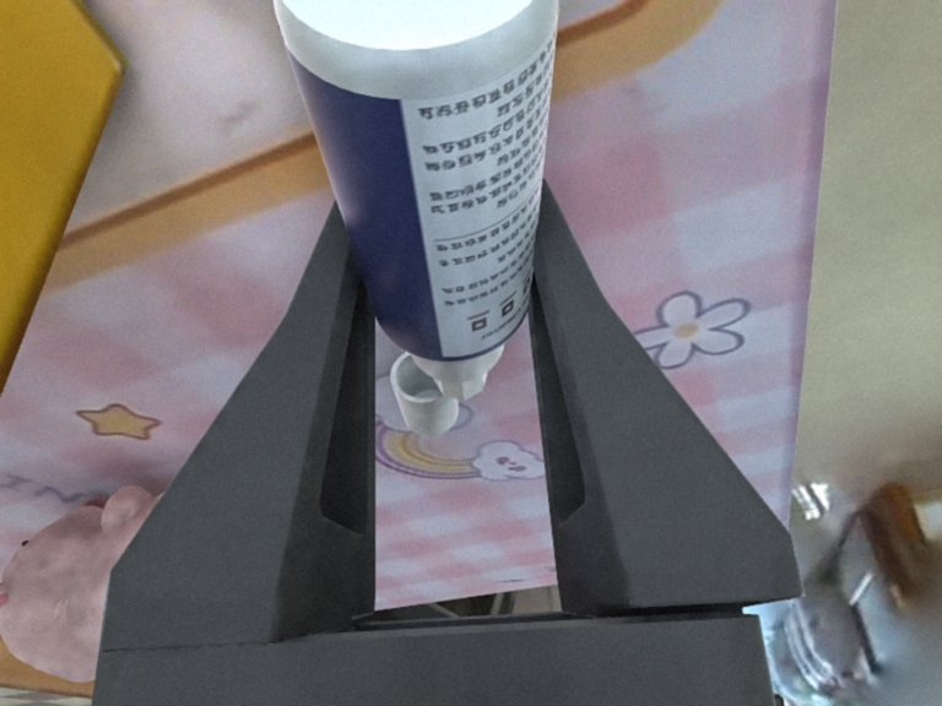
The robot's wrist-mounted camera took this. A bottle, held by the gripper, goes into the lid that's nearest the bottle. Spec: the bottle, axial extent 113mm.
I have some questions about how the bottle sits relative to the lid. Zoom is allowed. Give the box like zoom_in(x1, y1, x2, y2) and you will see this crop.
zoom_in(270, 190, 580, 500)
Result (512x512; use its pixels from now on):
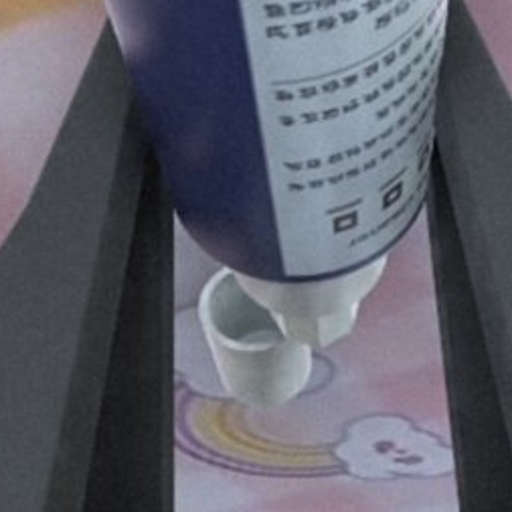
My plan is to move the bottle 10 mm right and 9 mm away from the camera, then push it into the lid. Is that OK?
Not yet. That move goes the wrong way. Tilt the bottle's rear end 8.4° away from the camera, pivoting on its leading end. Shift the bottle 10 mm left and 9 mm away from the camera. Then guide it straight in.
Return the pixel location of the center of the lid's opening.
(253, 303)
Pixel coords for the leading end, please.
(315, 306)
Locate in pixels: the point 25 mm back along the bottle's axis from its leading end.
(306, 232)
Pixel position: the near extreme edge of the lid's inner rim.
(258, 343)
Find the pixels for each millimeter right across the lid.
6.0
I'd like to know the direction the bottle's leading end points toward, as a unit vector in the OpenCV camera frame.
[0.03, 0.43, 0.90]
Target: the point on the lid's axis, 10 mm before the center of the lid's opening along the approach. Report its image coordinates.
(247, 270)
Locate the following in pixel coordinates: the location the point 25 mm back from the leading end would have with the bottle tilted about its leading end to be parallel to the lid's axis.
(304, 210)
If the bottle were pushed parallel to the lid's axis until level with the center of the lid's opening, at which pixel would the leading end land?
(318, 340)
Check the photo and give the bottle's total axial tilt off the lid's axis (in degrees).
8.4
